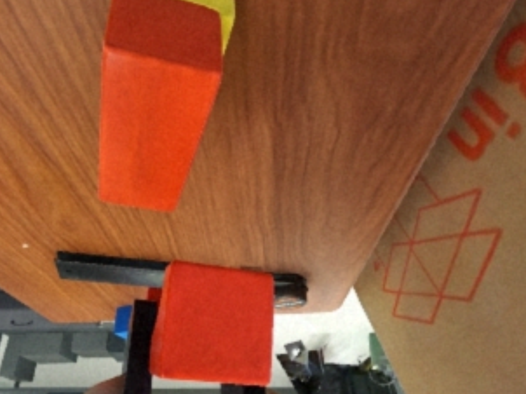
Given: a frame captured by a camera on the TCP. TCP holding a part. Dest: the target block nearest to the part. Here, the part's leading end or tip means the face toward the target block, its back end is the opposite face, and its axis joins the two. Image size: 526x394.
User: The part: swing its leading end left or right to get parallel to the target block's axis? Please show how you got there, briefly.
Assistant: Leading end at (198, 283)
20 mm back along its center line: (193, 343)
If it were straight, that would be at (197, 341)
The difference has a component of 3.5 px left
At about 3.12 px/mm, that's 3.5 / 3.12 = 1.1 mm
Its back end leans asin(1.1 / 20) = 3° that way, so its leading end points right
=> left
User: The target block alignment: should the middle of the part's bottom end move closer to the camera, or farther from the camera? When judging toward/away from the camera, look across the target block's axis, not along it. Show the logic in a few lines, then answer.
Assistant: Leading end at (198, 283), target block at (148, 152)
Gap along the axis ≈ 27.7 mm
Pushed straight on, it lands at (198, 216)
Its miss has a component of 59.9 px farther from the camera
Scale that way ≈ 1.86 px/mm
Offset = 59.9 / 1.86 = 32.2 mm
=> closer
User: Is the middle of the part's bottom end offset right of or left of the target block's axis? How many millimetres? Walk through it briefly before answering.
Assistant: Leading end at (198, 283), target block at (148, 152)
Gap along the axis ≈ 27.7 mm
Pushed straight on, it lands at (198, 216)
Its miss has a component of 52.8 px right
Scale that way ≈ 2.93 px/mm
Offset = 52.8 / 2.93 = 18.0 mm
=> right, 18.0 mm
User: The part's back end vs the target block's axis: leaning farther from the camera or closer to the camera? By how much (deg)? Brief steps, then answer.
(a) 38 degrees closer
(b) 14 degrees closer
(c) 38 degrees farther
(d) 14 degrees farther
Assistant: If it were straight, the part would be seen about 66° from end-on
It's seen about 80° from end-on
Its back end leans 80 - 66 = 14° farther from the camera, so its leading end points closer to the camera
=> d
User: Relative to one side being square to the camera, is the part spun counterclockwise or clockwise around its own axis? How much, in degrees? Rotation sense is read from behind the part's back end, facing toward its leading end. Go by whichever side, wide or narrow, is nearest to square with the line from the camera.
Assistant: clockwise, 13 degrees
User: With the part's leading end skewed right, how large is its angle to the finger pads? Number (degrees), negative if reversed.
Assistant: 0
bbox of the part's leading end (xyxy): [146, 258, 275, 297]
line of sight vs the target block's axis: 46 degrees
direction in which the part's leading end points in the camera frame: [0.08, -0.95, 0.29]
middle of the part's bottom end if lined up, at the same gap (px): (139, 230)
